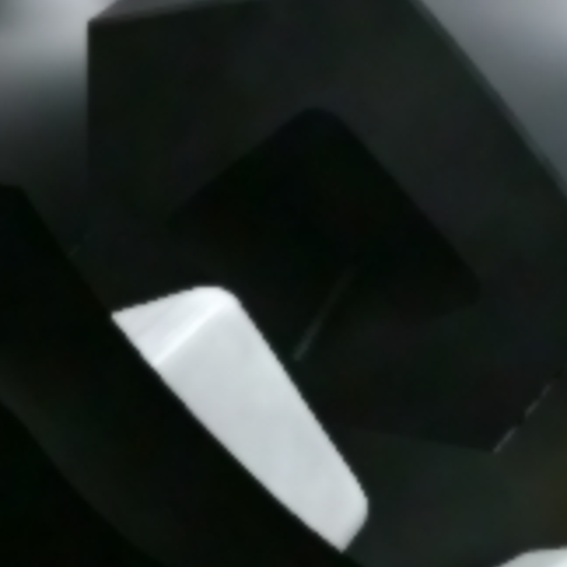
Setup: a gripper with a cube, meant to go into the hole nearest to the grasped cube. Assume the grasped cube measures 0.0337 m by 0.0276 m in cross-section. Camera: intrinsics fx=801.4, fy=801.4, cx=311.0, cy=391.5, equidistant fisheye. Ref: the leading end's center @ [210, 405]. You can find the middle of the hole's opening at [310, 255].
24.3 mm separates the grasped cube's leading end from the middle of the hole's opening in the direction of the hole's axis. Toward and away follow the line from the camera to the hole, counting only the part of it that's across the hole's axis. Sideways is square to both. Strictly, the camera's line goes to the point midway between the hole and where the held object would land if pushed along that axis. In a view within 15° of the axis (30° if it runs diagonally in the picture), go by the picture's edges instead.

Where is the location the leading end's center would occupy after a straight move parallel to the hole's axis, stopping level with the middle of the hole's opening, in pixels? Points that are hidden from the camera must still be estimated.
[310, 258]
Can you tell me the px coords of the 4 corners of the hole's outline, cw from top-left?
[156, 224], [320, 96], [493, 296], [302, 369]
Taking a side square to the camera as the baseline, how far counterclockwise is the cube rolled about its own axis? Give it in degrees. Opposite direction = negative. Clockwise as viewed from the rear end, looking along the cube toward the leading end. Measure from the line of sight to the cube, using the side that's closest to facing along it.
-21
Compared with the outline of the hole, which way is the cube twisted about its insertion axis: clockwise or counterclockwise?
It's twisted clockwise.
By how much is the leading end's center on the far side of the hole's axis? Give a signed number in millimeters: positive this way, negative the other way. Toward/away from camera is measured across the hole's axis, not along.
0.4
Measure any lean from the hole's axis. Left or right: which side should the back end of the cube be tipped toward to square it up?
Right
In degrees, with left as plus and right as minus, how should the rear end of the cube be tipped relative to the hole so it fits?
-9°
